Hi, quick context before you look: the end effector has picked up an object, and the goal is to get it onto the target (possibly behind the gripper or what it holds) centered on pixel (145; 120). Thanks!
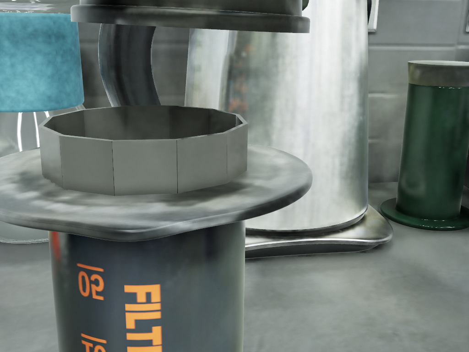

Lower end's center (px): [192, 28]
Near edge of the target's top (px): [141, 141]
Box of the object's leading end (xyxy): [71, 24, 309, 33]
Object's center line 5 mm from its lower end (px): [192, 12]
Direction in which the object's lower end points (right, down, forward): [-0.04, 0.96, 0.26]
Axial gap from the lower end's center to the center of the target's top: 27.3 mm
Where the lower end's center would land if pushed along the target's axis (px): [193, 114]
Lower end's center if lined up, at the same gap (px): [143, 28]
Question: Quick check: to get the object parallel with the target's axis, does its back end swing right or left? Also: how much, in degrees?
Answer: Left, 2°
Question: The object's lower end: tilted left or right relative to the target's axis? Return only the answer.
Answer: Left
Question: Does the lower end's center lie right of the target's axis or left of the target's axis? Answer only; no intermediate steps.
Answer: Right
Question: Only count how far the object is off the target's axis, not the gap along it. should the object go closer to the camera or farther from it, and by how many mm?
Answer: closer to the camera, 10.8 mm
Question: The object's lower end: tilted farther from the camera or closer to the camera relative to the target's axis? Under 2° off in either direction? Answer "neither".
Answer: neither
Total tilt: 2°
